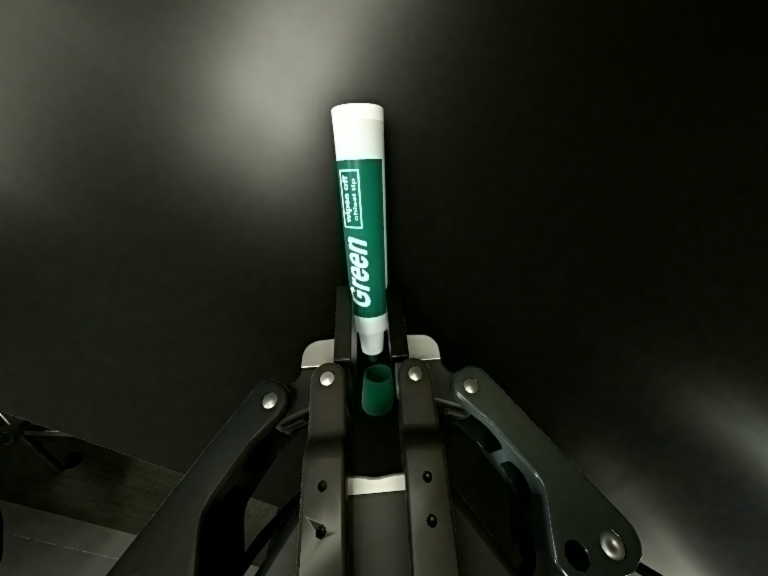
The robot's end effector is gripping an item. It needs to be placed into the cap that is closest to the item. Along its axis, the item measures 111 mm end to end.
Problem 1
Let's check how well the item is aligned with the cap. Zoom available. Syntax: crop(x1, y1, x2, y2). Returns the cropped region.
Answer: crop(290, 280, 430, 420)
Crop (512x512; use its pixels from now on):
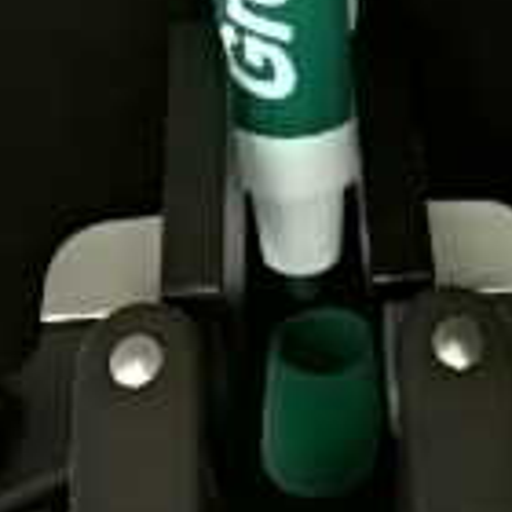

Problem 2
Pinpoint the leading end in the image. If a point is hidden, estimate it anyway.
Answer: (304, 292)

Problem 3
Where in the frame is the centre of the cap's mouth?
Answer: (324, 341)

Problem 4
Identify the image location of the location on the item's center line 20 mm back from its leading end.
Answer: (297, 174)

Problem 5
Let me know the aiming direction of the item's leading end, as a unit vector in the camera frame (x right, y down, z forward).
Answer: [0.04, 0.91, 0.40]

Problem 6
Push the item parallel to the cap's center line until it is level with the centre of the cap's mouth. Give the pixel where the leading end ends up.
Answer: (307, 352)

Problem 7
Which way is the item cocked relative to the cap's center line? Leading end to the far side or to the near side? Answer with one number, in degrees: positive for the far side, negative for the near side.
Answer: 0

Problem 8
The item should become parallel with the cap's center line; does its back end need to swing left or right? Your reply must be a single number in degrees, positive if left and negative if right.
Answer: -1

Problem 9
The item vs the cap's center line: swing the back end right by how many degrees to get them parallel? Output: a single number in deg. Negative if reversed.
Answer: 1

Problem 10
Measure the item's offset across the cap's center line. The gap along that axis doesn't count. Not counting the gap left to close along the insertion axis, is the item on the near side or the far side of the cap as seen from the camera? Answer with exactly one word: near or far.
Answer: near
